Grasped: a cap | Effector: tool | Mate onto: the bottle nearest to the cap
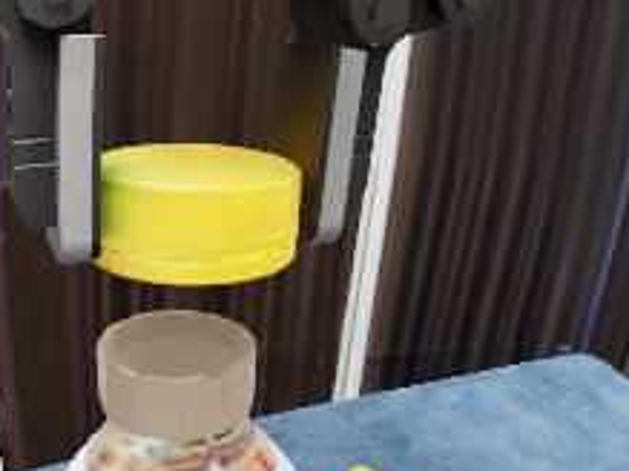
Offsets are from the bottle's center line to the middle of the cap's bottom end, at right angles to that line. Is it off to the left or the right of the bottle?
right

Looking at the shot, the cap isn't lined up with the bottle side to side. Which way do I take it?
Left

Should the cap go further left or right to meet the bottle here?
left

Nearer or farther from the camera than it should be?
nearer
